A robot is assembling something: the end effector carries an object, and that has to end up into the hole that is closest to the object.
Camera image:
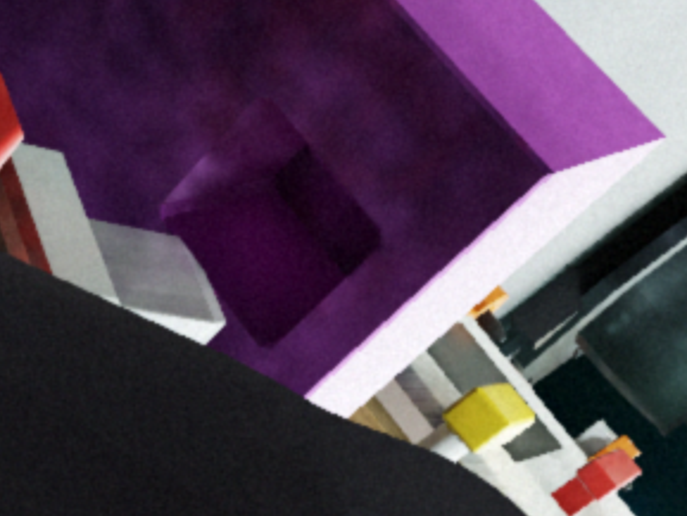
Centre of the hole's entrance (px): (264, 223)
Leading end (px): (197, 315)
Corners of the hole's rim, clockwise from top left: (263, 89), (387, 238), (265, 355), (154, 210)
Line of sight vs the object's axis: 49 degrees
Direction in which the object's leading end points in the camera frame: [0.82, 0.20, 0.53]
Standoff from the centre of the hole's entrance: 20.3 mm
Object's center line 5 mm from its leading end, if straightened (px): (165, 326)
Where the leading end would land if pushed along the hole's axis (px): (309, 276)

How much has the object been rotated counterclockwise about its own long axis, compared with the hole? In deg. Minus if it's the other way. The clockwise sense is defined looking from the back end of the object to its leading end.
0

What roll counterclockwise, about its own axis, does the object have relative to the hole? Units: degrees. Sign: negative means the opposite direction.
0

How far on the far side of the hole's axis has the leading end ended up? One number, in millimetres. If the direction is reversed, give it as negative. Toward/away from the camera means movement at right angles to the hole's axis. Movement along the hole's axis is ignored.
-3.1

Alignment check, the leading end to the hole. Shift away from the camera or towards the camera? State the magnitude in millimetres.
Away, 3.1 mm

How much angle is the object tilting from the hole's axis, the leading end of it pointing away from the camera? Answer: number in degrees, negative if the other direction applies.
-9

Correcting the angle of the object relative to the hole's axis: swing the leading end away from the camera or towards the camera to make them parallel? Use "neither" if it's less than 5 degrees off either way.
Away

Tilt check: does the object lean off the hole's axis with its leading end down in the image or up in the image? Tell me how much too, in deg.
Down, 21 degrees

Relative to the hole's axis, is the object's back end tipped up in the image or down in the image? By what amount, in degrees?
Up, 21 degrees

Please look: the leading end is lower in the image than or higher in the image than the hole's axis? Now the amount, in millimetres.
Lower, 6.6 mm

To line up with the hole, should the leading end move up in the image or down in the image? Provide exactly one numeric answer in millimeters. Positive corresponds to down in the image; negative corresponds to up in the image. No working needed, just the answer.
-6.6
